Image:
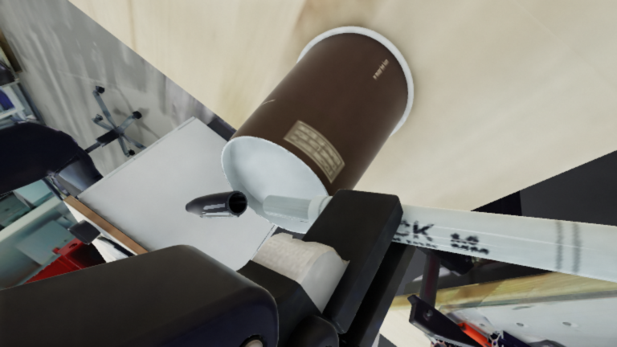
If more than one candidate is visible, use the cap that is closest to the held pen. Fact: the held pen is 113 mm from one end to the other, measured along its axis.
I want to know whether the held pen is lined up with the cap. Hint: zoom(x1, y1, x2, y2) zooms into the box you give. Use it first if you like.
zoom(180, 120, 330, 270)
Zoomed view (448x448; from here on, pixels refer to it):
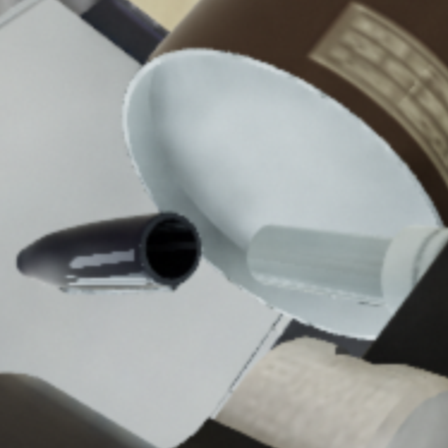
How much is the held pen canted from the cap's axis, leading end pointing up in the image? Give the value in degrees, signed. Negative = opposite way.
+8
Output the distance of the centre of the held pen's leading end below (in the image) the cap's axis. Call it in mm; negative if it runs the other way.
+2
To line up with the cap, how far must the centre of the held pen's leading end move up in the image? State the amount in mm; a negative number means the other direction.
+2
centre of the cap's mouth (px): (172, 248)
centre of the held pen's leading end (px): (270, 253)
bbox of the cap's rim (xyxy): [145, 218, 196, 279]
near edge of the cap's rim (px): (145, 250)
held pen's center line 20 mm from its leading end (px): (372, 268)
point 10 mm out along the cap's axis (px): (208, 245)
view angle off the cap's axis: 35 degrees
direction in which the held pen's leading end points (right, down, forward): [-0.77, -0.02, 0.64]
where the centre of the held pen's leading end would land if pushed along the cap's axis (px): (169, 261)
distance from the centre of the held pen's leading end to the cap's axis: 2 mm
